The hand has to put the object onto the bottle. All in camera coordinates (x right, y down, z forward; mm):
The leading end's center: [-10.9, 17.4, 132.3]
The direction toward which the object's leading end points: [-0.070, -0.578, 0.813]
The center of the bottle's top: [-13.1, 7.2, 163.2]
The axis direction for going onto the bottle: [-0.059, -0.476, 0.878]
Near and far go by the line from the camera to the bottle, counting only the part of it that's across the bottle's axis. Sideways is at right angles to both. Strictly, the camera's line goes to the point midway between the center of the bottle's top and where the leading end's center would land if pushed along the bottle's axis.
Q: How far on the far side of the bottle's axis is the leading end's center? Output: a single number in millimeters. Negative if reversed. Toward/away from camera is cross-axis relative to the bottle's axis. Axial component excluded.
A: -6

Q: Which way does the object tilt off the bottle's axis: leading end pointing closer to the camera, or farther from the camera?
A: closer

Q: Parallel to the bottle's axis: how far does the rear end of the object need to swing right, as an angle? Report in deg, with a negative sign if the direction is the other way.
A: -1.0
